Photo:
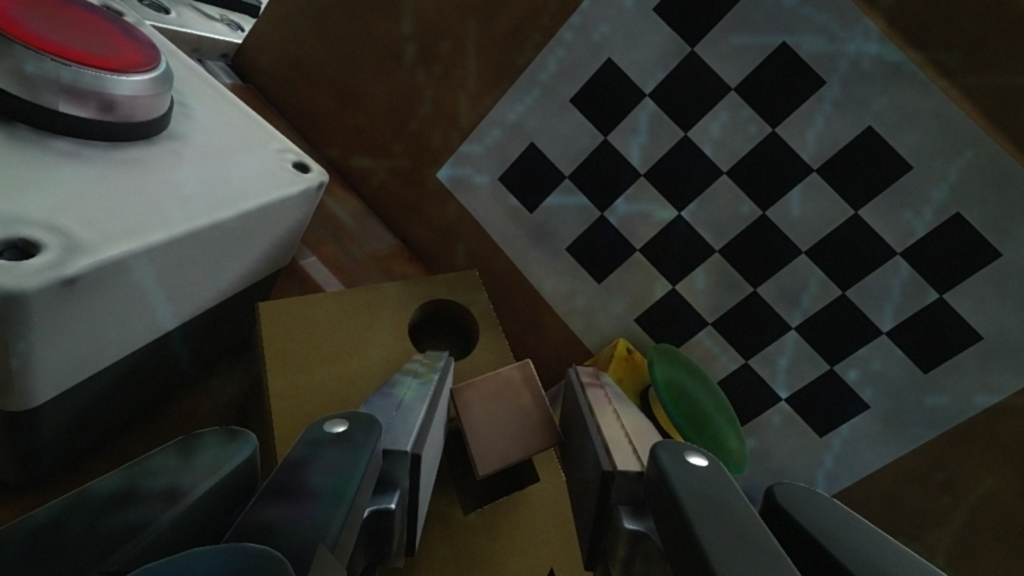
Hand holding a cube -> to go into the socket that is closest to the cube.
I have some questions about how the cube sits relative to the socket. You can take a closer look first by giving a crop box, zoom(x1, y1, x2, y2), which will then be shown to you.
zoom(340, 266, 650, 576)
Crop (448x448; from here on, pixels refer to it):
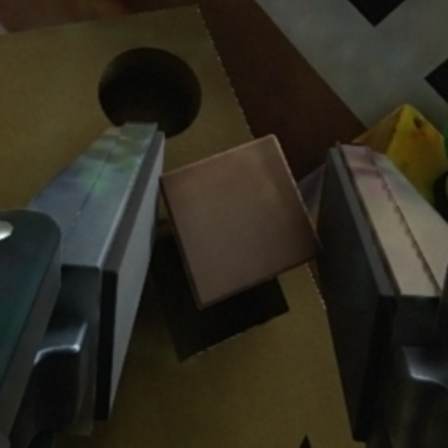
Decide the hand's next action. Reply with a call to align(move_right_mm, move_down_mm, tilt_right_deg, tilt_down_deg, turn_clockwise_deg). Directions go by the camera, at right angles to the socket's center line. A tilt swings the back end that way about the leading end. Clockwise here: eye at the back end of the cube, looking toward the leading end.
align(-1.8, 6.3, 13, -8, 0)
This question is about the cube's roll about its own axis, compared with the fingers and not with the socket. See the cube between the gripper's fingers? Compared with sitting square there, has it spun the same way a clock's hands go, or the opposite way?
It has spun the opposite way to a clock's hands, by 26°.
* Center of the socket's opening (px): (215, 272)
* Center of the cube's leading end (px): (231, 231)
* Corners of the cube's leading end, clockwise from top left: (162, 199), (261, 161), (302, 264), (198, 310)
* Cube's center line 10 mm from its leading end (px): (235, 223)
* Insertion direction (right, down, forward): [-0.32, 0.54, 0.78]
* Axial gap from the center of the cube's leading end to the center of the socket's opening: 3.9 mm
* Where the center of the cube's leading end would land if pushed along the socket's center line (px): (225, 237)
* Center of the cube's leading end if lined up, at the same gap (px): (221, 267)
